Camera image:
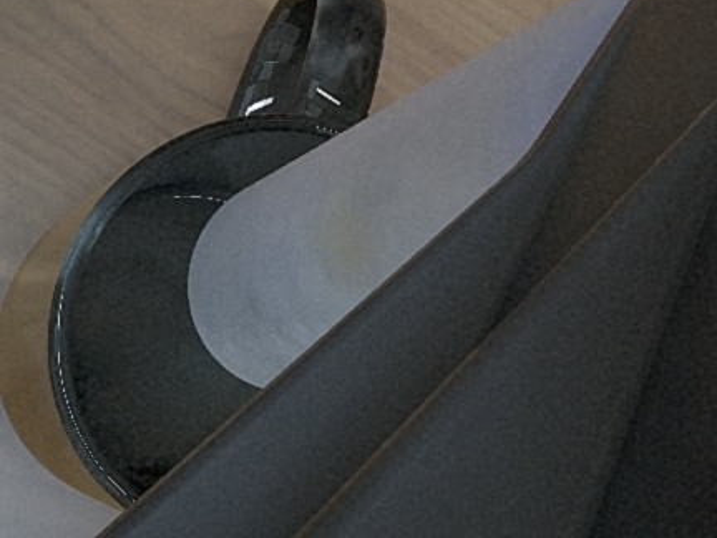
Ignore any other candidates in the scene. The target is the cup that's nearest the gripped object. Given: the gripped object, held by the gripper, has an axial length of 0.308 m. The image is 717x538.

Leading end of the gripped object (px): (298, 282)
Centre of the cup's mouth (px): (285, 322)
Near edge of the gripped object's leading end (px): (187, 299)
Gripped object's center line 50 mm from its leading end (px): (387, 254)
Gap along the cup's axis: 0.0048 m
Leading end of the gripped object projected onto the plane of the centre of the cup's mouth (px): (291, 283)
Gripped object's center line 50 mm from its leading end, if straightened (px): (384, 263)

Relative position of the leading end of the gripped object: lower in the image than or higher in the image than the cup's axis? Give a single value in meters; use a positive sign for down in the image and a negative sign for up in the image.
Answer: -0.0079

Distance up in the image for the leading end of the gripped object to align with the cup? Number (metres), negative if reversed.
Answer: -0.0079

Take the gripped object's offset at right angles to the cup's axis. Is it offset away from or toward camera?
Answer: Away

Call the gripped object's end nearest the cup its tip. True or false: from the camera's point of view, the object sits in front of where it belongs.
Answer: False

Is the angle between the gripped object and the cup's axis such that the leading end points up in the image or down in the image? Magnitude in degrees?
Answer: Down, 1.8 degrees

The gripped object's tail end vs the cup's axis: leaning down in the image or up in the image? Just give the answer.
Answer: Up

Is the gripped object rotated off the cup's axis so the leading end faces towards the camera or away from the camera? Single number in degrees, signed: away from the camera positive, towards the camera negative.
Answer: -1.0

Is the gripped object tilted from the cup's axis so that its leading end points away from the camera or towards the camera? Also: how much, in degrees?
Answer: Towards, 1.0 degrees
